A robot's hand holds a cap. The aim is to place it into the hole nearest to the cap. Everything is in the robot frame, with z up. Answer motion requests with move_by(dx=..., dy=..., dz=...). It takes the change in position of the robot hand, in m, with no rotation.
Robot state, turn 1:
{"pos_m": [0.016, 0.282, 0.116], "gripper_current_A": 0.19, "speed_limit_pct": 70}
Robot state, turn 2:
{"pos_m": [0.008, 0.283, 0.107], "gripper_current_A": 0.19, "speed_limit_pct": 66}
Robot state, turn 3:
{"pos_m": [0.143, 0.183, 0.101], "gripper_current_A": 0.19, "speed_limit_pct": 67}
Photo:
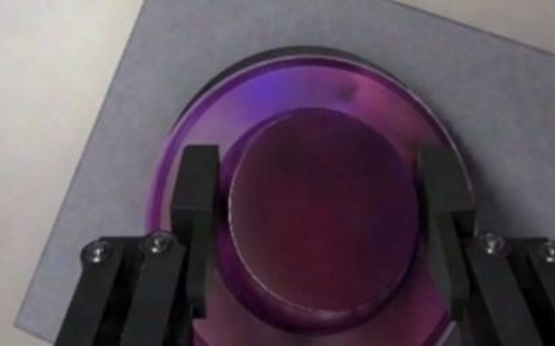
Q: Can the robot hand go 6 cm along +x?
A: move_by(dx=0.060, dy=0.000, dz=0.000)
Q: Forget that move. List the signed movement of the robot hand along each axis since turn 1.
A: [0.127, -0.099, -0.015]
